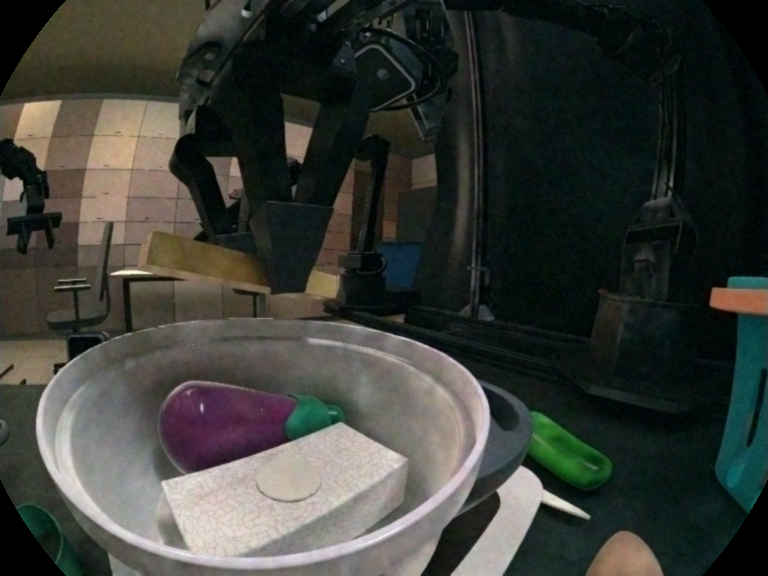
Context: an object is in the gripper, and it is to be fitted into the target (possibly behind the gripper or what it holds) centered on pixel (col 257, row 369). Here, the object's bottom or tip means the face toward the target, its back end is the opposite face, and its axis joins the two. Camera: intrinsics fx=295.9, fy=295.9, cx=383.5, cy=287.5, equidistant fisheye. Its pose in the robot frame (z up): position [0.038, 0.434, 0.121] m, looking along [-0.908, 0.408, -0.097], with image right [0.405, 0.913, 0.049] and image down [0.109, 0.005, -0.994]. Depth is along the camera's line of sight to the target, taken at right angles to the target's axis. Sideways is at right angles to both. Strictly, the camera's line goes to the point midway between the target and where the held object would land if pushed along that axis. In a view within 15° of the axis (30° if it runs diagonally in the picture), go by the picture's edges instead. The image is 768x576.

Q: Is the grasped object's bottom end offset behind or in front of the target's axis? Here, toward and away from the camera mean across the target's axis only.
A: Behind
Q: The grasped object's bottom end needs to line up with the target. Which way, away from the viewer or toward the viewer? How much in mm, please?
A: 33.9 mm toward
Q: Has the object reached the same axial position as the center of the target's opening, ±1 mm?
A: No
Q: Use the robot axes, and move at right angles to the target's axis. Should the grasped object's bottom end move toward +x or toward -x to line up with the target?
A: +x
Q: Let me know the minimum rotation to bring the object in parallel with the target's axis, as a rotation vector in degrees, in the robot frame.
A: [6, 12, 0]
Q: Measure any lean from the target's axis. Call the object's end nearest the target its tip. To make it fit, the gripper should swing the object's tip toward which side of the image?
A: Right
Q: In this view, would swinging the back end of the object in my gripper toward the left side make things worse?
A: No
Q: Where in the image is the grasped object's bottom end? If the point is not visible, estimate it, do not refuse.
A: [241, 286]
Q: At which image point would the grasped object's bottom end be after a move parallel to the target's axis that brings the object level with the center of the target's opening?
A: [242, 336]
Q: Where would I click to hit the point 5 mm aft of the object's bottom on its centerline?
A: [243, 272]
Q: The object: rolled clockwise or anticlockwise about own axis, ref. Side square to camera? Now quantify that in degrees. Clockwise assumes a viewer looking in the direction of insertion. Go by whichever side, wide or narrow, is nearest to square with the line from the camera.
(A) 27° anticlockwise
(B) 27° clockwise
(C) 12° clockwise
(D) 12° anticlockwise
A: A
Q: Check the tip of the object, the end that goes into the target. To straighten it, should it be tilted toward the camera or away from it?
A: Away from it
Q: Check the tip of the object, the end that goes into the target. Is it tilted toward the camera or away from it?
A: Toward the camera
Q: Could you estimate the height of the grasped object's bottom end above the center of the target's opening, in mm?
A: 18.5
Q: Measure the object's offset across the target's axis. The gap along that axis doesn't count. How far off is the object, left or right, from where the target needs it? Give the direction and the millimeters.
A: 4.2 mm left
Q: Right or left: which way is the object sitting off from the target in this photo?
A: left
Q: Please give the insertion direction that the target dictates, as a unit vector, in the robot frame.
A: [0.00, 0.00, -1.00]
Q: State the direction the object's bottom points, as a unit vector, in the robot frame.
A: [0.20, -0.11, -0.97]
